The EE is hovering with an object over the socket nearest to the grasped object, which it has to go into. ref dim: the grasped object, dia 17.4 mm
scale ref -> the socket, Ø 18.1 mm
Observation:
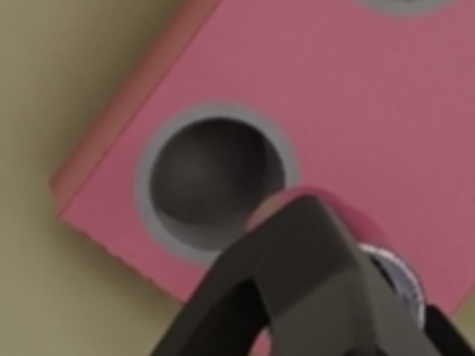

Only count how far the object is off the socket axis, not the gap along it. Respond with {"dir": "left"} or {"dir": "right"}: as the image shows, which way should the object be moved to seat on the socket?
{"dir": "left"}

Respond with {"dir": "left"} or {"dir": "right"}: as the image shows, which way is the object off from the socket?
{"dir": "right"}

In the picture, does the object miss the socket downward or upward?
It misses downward in the picture.

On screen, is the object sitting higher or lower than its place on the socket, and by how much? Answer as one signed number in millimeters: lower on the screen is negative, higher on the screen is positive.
-1.7 mm

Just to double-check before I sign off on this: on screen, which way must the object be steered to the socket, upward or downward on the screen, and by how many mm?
Upward, 1.7 mm
